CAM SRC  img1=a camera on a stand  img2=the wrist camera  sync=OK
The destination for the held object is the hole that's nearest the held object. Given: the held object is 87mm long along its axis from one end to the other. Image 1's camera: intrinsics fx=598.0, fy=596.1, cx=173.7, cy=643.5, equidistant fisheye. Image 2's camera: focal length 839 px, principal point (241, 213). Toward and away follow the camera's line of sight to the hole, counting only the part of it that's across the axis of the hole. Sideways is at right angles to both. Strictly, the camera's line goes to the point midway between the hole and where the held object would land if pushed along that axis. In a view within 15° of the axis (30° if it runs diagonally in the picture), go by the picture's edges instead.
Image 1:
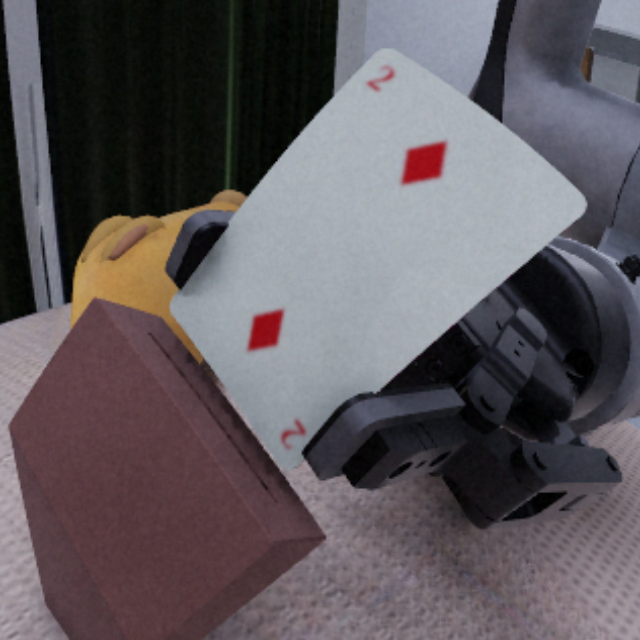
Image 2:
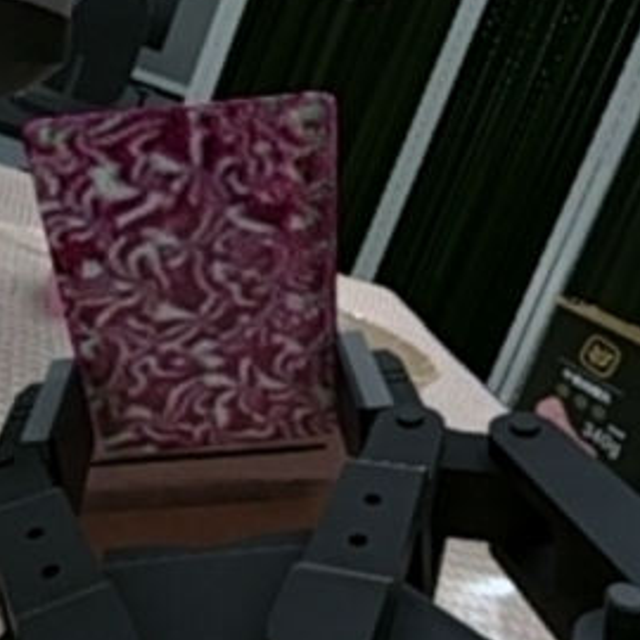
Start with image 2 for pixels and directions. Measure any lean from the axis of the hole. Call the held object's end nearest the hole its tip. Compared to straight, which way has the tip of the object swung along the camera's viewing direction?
Toward the camera
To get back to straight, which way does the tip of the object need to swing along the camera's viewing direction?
Away from the camera
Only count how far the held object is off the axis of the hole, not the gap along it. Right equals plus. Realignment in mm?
-2.9 mm
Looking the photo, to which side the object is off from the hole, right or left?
Right
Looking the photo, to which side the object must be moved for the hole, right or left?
Left
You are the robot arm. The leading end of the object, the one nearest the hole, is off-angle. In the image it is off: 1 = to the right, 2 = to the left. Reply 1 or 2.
1
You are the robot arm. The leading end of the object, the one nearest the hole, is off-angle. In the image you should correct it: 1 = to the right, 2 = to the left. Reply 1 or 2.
2
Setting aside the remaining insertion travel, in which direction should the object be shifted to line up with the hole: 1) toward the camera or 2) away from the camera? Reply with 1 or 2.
2
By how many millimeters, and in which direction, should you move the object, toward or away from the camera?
1.6 mm away from the camera
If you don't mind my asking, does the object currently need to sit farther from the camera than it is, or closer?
farther
